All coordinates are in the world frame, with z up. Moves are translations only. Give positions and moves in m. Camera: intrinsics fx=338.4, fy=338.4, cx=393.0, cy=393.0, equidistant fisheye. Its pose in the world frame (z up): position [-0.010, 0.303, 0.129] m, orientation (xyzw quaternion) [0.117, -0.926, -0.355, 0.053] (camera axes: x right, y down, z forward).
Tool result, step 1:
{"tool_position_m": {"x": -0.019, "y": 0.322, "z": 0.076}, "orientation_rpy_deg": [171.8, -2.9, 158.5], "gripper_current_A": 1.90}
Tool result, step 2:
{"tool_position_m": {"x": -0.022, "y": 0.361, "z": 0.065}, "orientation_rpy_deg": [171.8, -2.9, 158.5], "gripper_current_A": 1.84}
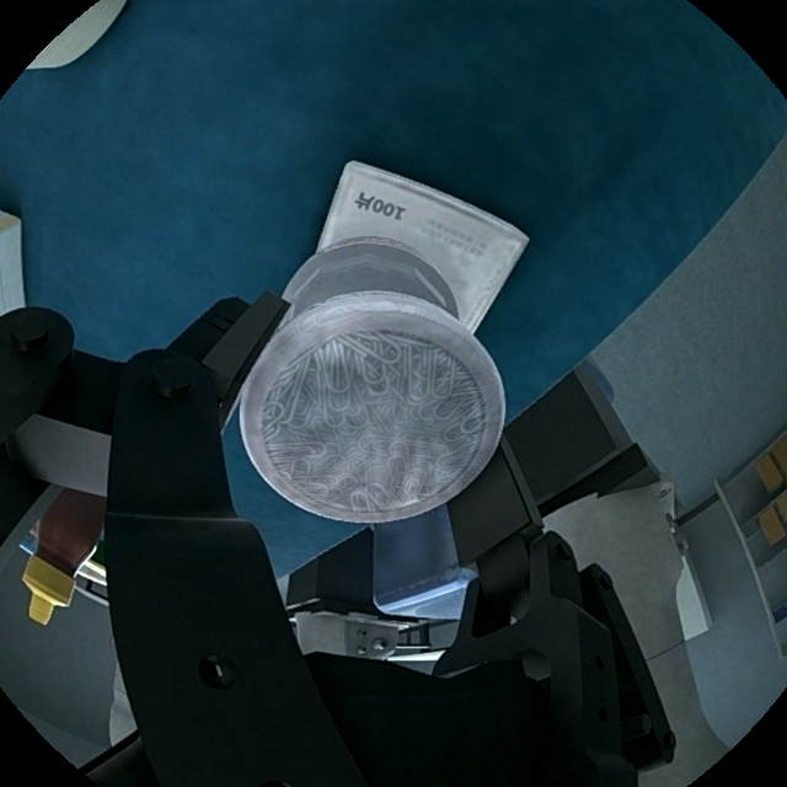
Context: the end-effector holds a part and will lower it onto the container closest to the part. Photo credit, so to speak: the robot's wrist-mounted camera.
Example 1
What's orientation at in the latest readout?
[171.8, -2.9, 158.5]

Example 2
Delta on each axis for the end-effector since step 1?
{"x": -0.003, "y": 0.039, "z": -0.011}

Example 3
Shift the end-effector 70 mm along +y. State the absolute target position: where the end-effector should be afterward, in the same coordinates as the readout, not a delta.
{"x": -0.022, "y": 0.431, "z": 0.065}
